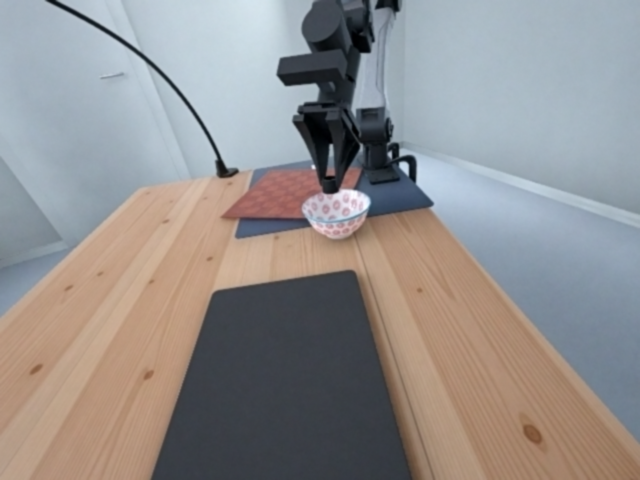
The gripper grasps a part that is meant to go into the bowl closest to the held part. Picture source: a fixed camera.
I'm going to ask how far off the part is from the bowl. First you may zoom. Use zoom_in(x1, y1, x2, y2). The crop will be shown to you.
zoom_in(270, 120, 420, 270)
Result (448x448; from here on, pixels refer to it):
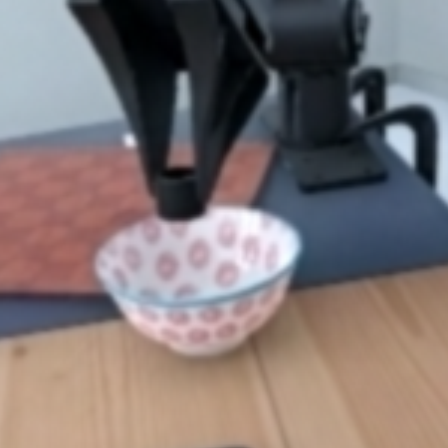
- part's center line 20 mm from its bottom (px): [179, 180]
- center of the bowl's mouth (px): [197, 250]
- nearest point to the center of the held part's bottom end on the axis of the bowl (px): [193, 215]
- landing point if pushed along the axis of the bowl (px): [186, 248]
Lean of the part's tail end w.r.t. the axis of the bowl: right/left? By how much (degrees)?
right, 4°
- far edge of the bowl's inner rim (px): [191, 209]
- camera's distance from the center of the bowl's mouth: 52.2 cm
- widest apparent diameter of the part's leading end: 50 px
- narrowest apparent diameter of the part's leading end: 16 px
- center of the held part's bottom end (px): [181, 214]
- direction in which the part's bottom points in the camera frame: [0.08, 0.88, 0.46]
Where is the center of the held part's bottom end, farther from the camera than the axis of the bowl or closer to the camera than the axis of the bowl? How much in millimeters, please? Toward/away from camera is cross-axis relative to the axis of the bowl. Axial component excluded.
Hard to tell from this view: somewhere between 8 mm closer and 8 mm farther. I'd look again from closer, or from another side.
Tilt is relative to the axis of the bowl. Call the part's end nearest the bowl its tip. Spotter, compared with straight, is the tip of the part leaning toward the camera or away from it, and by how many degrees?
Toward the camera, 6°
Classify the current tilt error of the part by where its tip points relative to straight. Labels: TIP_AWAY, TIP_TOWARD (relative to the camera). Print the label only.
TIP_TOWARD
